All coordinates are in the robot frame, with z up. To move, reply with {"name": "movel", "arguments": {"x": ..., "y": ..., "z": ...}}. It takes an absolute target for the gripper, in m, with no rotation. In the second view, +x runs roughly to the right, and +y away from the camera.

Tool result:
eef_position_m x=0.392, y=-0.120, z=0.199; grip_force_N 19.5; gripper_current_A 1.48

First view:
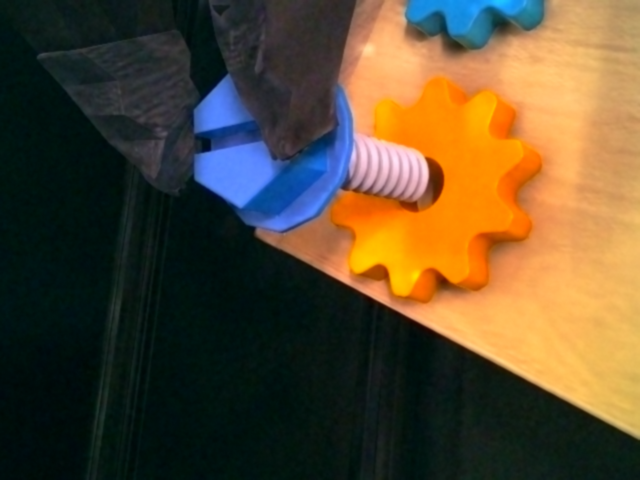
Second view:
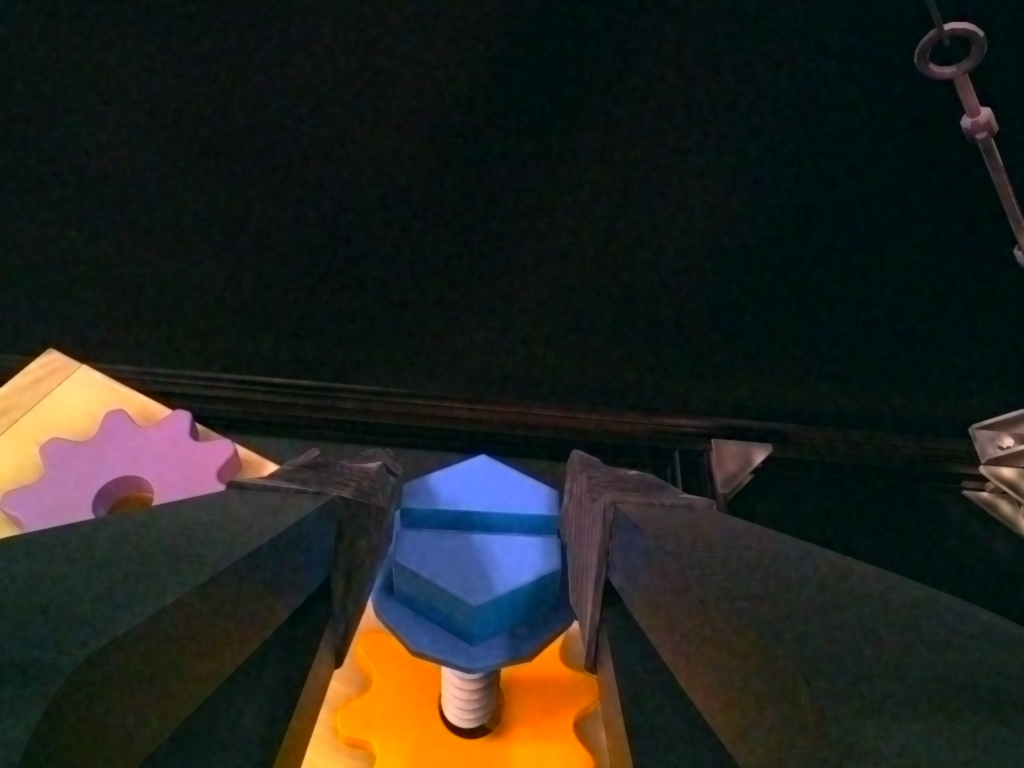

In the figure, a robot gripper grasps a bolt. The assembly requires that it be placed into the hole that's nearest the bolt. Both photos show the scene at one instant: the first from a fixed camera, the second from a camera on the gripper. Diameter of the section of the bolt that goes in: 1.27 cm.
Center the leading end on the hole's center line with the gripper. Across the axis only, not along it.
{"name": "movel", "arguments": {"x": 0.393, "y": -0.120, "z": 0.199}}
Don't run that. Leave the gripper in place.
{"name": "movel", "arguments": {"x": 0.392, "y": -0.120, "z": 0.199}}
